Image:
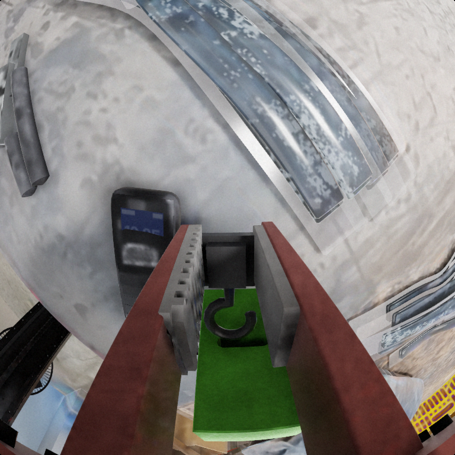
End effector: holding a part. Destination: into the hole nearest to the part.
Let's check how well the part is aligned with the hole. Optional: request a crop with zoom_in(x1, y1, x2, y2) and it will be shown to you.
zoom_in(130, 200, 310, 380)
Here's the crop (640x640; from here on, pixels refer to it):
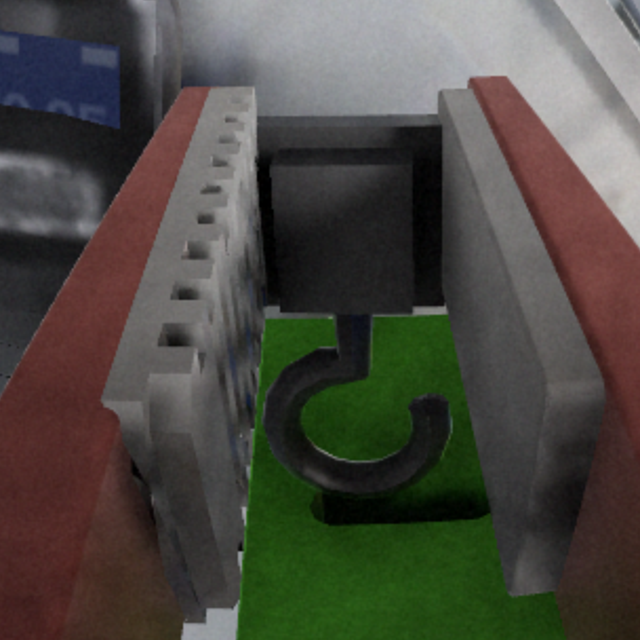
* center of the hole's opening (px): [402, 501]
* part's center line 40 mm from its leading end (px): [346, 157]
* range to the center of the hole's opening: 9.4 cm
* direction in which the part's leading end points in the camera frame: [0.03, 0.97, 0.23]
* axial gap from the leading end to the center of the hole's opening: 1.7 mm
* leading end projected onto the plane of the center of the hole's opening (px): [358, 502]
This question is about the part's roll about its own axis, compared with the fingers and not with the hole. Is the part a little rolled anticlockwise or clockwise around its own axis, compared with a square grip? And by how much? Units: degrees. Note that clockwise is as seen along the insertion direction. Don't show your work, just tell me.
clockwise, 6°
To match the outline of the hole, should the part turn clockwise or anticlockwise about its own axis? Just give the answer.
anticlockwise
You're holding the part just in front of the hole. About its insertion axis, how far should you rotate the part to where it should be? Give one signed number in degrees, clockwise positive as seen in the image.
-5°
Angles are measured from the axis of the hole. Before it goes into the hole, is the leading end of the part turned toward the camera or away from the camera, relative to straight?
toward
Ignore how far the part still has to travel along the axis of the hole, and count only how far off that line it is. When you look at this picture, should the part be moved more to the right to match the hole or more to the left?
right
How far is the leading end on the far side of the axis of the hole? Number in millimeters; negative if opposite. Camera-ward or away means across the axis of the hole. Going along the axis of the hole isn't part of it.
-0.2
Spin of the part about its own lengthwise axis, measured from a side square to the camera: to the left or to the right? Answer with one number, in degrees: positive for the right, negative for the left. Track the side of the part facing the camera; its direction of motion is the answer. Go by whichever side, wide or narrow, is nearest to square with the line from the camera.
-5
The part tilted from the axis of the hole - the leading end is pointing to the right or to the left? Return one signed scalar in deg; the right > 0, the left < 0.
1
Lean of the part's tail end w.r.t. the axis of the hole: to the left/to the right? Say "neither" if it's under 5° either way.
neither
